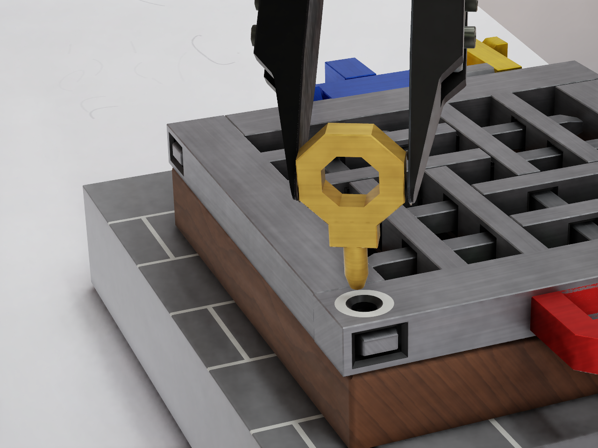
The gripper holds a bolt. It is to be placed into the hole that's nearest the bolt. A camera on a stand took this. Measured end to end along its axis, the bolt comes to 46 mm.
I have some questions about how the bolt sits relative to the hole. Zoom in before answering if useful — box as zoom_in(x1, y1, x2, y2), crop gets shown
zoom_in(250, 150, 440, 340)
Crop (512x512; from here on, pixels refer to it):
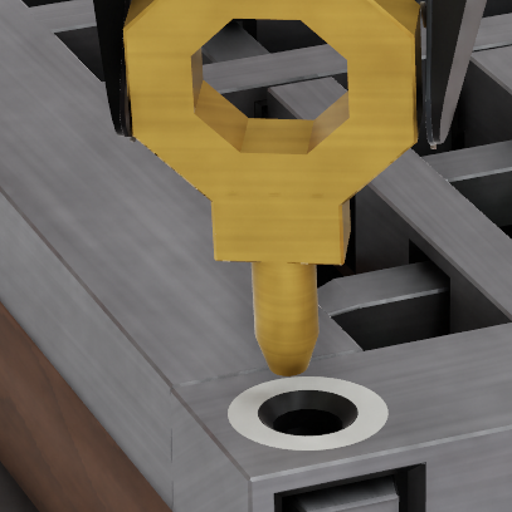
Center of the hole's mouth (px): x=307, y=412
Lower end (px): x=288, y=367
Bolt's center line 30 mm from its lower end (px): x=275, y=93
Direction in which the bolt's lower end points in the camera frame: [0.06, 0.84, 0.53]
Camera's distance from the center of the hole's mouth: 39.7 cm
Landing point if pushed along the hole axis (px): x=289, y=398
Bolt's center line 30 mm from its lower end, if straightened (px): x=285, y=73
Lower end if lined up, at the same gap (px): x=307, y=381
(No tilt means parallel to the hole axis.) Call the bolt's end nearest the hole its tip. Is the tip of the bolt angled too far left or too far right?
Too far right
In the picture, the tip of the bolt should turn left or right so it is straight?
left
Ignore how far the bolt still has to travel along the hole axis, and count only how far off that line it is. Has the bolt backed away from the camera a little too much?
Yes
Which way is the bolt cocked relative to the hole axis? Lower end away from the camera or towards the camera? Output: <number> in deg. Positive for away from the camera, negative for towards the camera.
8
